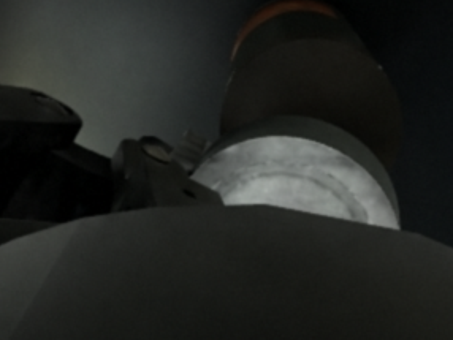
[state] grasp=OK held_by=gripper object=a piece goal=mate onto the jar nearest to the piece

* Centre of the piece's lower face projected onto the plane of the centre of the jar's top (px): [285, 167]
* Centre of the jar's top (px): [310, 129]
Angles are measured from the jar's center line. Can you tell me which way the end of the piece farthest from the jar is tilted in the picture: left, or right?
Left
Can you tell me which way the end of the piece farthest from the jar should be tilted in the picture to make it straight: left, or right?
Right
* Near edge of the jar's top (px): [301, 38]
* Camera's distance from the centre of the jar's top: 18.5 cm
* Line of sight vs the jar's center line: 15.6 degrees
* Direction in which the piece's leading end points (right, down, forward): [0.15, -0.28, 0.95]
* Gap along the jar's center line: 31.5 mm
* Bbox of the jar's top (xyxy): [219, 38, 403, 215]
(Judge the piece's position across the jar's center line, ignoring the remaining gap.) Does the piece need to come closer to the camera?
Yes.
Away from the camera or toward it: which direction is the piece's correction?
Toward the camera.
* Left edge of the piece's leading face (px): [183, 225]
